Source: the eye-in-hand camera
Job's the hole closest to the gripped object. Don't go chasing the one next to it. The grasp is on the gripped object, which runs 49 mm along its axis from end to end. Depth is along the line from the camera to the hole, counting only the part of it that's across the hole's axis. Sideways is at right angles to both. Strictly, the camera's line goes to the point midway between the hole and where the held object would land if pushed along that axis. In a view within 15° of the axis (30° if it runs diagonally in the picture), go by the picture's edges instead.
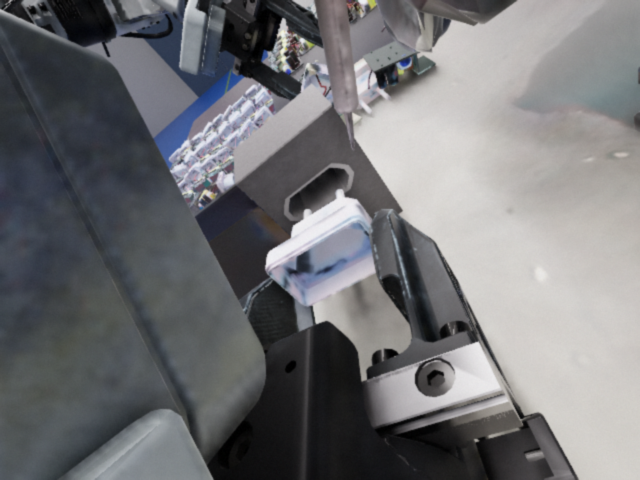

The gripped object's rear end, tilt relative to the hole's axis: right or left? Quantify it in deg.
left, 10°
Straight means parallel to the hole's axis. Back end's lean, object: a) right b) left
b
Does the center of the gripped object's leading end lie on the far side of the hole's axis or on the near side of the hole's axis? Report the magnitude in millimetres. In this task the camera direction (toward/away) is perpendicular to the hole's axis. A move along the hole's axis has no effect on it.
near side, 2.8 mm
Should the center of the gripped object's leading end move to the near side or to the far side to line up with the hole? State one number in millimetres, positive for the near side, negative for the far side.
-2.8
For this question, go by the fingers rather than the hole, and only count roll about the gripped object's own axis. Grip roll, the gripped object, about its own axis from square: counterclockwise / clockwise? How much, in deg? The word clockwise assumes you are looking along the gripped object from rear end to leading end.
counterclockwise, 1°
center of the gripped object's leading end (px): [323, 200]
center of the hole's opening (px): [318, 193]
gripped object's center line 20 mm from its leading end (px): [325, 224]
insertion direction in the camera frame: [-0.22, -0.58, 0.78]
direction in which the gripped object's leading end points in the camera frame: [-0.05, -0.61, 0.79]
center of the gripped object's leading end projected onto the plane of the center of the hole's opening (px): [317, 189]
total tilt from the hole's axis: 10°
